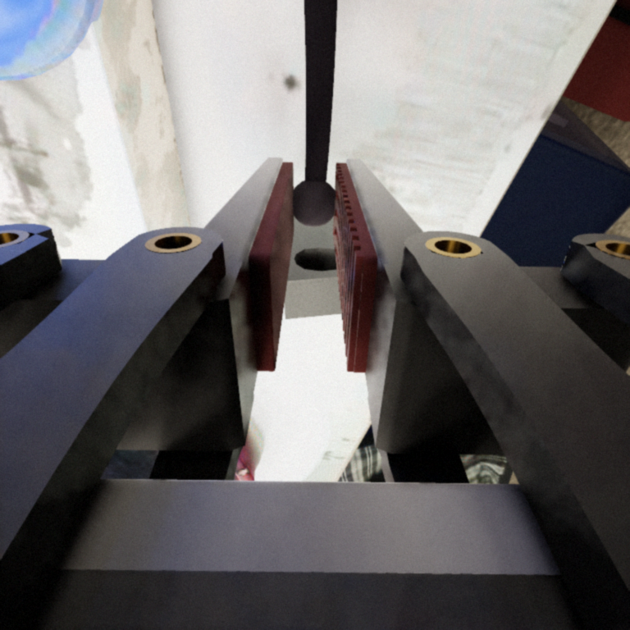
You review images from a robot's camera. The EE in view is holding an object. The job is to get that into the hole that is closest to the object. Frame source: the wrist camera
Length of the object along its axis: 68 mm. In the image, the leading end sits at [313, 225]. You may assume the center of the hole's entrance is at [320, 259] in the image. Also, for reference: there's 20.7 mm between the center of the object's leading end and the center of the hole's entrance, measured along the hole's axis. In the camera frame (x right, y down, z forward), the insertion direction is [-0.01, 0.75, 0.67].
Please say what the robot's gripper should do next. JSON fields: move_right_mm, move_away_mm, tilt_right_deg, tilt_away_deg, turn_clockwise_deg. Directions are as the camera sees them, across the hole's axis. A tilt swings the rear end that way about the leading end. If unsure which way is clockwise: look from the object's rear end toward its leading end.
{"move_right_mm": 2.3, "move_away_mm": 12.5, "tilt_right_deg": 0, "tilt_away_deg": -5, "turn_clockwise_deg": 0}
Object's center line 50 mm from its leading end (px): [315, 27]
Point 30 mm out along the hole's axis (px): [321, 180]
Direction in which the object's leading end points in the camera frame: [-0.01, 0.80, 0.60]
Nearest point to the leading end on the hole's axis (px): [321, 207]
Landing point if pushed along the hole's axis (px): [313, 279]
